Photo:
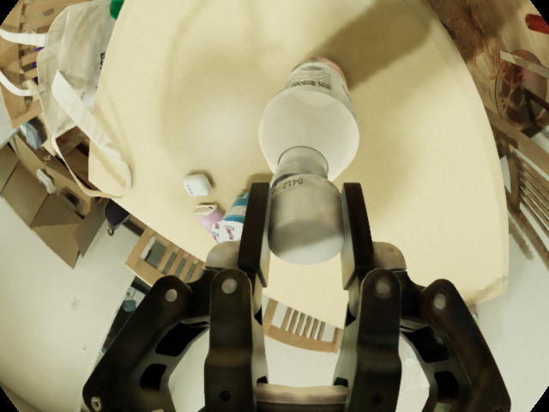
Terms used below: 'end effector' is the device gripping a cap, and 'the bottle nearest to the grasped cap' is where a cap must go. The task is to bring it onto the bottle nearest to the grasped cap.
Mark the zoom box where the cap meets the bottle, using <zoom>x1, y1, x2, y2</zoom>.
<zoom>260, 150, 370, 260</zoom>
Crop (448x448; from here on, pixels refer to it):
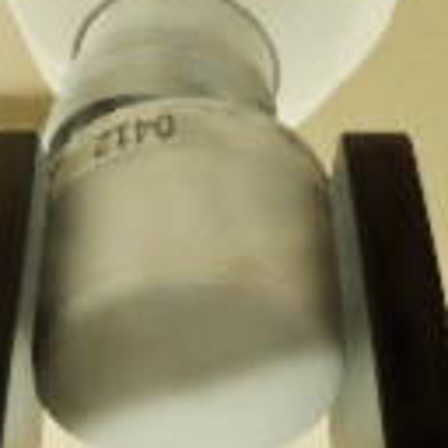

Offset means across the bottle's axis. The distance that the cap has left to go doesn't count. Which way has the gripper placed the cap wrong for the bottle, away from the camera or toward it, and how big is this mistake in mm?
Away from the camera, 1.0 mm.

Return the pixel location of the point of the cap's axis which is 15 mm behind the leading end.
(188, 320)

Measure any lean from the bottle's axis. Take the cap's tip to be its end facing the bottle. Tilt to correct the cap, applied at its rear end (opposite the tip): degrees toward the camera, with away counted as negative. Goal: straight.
-4°

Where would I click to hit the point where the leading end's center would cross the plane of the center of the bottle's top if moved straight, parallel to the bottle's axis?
(190, 196)

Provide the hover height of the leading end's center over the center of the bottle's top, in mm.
3.4

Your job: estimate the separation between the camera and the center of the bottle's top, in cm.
10.3 cm

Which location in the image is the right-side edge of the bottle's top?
(266, 203)

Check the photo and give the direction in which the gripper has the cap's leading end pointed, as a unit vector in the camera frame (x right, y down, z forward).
[0.09, -0.68, 0.73]

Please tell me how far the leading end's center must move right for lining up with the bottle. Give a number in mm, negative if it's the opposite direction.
-4.2

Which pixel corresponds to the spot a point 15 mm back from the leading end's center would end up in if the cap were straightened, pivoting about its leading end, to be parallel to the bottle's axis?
(170, 324)

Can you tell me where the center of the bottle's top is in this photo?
(154, 183)

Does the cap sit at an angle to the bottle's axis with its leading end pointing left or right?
Left

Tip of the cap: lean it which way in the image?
Right

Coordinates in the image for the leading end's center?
(186, 217)

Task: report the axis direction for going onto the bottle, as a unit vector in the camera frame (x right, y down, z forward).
[0.20, -0.71, 0.68]
